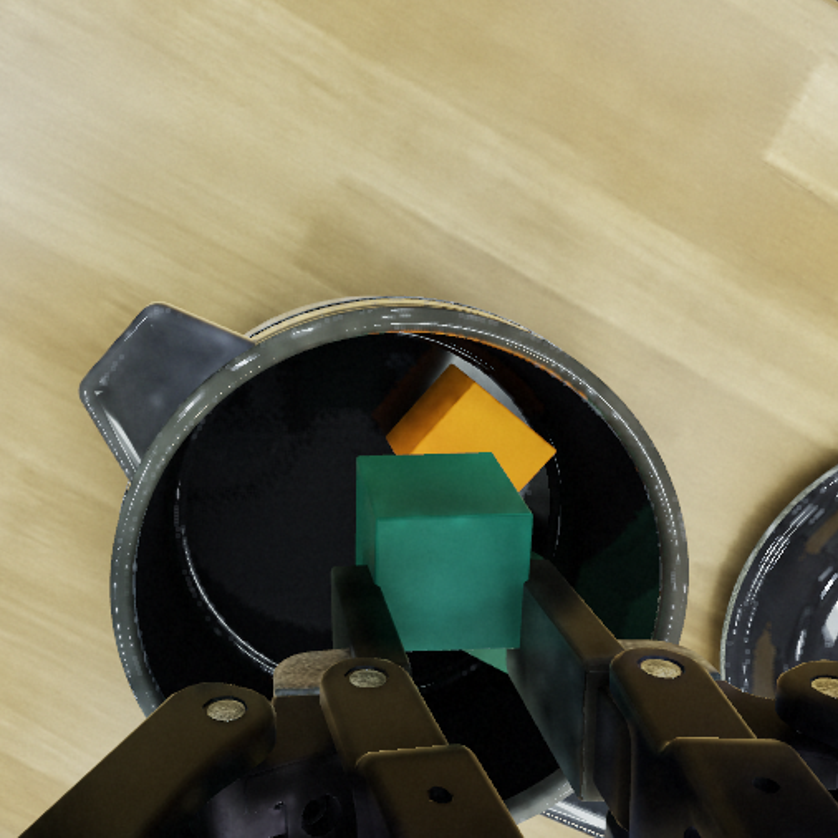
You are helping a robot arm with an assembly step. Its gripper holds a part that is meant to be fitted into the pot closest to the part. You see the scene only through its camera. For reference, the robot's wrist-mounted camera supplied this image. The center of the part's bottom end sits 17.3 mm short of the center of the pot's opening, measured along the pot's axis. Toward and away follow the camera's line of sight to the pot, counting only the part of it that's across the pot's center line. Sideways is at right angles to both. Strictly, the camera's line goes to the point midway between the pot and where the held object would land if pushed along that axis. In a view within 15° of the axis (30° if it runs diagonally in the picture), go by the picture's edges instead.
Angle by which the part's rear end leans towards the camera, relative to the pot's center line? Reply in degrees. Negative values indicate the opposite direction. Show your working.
Leading end at (422, 514)
20 mm back along its center line: (444, 568)
If it were straight, that would be at (444, 553)
The difference has a component of 14.4 px further from the camera
At about 5.56 px/mm, that's 14.4 / 5.56 = 2.6 mm
Its rear end leans asin(2.6 / 20) = 7° that way, so its leading end points nearer to the camera
Answer: -7
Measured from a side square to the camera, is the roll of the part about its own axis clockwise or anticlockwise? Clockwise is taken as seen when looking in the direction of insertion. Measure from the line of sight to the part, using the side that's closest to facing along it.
Clockwise
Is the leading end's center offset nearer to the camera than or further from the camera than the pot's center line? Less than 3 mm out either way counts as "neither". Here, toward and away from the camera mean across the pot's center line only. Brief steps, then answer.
Leading end at (422, 514), pot at (399, 597)
Gap along the axis ≈ 17.3 mm
Pushed straight in, it lands at (406, 486)
Its miss has a component of 98.9 px nearer to the camera
Scale that way ≈ 4.51 px/mm
Offset = 98.9 / 4.51 = 21.9 mm
Answer: Nearer
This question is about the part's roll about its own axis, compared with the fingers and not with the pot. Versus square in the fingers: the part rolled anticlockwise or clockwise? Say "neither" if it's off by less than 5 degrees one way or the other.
neither
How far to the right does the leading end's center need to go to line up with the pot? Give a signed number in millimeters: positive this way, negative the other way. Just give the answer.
-11.1
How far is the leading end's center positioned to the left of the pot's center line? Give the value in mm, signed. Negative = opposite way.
-11.1
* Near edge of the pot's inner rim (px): (286, 356)
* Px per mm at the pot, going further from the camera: 4.4
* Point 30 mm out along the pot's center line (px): (427, 667)
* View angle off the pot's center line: 26 degrees
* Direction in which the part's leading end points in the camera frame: [0.01, -0.31, 0.95]
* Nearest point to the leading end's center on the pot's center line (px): (414, 634)
